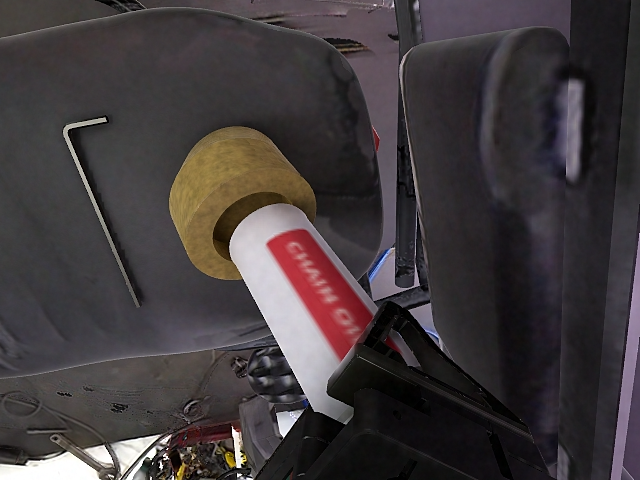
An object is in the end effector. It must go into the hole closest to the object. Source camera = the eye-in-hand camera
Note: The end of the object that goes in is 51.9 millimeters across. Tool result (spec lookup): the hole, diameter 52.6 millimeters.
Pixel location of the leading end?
[269, 238]

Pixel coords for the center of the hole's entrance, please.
[256, 229]

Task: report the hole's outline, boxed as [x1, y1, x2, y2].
[212, 191, 295, 262]

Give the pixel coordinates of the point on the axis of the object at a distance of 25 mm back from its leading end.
[287, 265]

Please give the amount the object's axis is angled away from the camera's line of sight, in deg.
48

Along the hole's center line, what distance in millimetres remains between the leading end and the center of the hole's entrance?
3.5 mm

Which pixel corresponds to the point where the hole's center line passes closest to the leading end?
[258, 232]

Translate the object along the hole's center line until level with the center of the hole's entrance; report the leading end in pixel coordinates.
[267, 234]

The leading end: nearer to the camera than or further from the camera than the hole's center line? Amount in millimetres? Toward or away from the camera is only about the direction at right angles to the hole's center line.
9.2 mm further

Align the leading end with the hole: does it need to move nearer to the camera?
Yes

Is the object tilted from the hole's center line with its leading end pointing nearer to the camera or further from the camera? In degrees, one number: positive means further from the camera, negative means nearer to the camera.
-1
